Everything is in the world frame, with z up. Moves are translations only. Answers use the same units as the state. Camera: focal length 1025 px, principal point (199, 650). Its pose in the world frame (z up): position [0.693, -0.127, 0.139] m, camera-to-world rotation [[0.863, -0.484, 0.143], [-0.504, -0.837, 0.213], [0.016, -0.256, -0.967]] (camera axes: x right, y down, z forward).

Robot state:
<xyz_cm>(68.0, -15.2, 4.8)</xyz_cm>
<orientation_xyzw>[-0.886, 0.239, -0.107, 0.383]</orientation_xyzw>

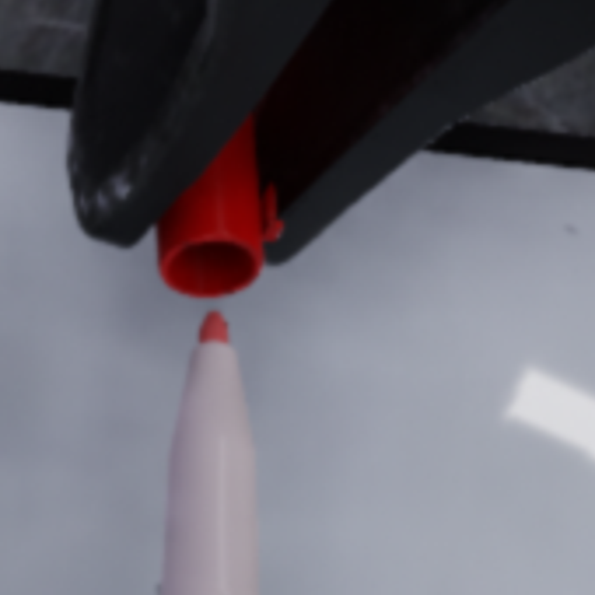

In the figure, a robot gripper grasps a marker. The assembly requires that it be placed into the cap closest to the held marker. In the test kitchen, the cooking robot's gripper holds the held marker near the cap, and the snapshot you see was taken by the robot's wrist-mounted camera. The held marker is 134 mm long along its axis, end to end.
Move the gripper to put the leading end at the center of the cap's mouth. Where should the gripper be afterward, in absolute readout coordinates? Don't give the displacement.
(68.3, -14.6, 4.6)
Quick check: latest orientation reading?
[-0.886, 0.239, -0.107, 0.383]
